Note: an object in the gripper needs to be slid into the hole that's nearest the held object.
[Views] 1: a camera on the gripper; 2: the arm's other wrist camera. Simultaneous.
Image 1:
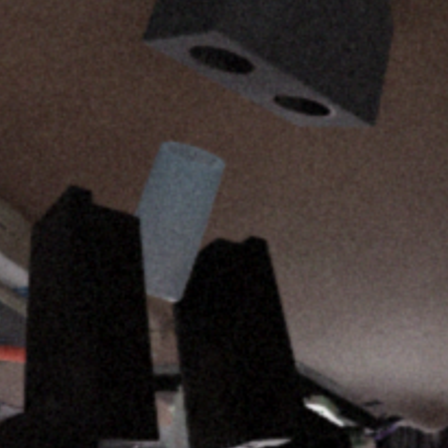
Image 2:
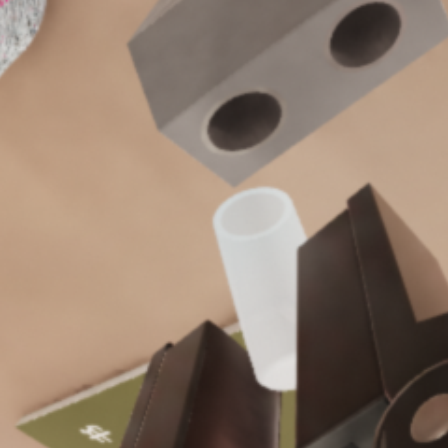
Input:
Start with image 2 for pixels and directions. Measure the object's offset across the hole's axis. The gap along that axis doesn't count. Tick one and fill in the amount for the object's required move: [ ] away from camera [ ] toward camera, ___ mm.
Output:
Away from camera, 5.3 mm
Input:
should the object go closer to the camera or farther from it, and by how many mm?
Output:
farther from the camera, 5.3 mm
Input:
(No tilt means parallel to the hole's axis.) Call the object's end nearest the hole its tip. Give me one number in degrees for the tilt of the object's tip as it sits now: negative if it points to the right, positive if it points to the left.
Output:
-5°
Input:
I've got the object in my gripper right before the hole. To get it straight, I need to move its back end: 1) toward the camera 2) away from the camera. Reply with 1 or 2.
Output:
2
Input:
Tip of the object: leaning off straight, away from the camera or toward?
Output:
Away
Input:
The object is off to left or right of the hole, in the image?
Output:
Left
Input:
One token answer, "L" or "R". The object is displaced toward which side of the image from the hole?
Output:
L
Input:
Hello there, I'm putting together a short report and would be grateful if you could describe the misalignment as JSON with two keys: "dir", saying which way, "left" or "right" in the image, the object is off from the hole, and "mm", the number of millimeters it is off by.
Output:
{"dir": "left", "mm": 6.7}
